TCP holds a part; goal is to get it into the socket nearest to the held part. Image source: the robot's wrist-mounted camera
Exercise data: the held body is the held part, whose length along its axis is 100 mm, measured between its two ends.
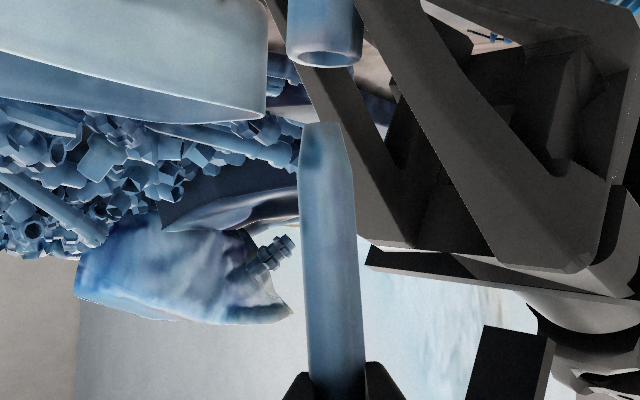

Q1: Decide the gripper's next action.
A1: Tilt the part's rear end 7° to the left, pivoting on its leading end. Shift the part 7.8 mm further from the camera. Then guide it straight in.

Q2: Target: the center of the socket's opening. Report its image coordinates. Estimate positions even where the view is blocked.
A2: (323, 58)

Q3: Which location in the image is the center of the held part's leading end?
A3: (320, 124)

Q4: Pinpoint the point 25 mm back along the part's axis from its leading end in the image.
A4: (330, 258)

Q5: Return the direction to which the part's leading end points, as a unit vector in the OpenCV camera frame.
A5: [-0.07, -1.00, 0.02]

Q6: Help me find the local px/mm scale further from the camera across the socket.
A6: 1.3

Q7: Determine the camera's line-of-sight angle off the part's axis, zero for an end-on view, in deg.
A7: 82

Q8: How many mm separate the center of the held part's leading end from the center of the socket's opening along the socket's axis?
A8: 14.5 mm

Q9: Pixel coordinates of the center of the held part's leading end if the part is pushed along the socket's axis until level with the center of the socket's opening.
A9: (324, 47)

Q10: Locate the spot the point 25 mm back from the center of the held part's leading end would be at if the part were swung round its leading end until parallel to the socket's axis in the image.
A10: (314, 259)
